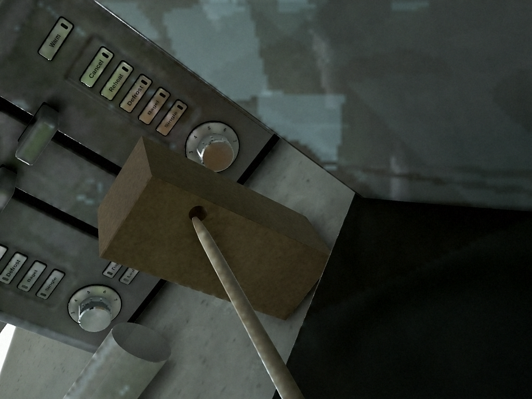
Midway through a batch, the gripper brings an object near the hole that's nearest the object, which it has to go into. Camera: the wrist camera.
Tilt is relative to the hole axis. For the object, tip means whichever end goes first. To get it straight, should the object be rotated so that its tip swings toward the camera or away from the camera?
Away from the camera
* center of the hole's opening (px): (198, 213)
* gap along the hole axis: 1.2 mm
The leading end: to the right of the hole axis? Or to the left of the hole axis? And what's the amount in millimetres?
left, 2.2 mm
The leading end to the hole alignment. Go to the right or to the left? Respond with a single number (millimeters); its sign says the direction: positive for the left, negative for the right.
-2.2
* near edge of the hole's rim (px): (195, 206)
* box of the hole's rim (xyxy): [188, 205, 207, 221]
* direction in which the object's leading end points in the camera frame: [-0.41, -0.53, 0.74]
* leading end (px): (194, 218)
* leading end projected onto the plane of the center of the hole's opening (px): (193, 216)
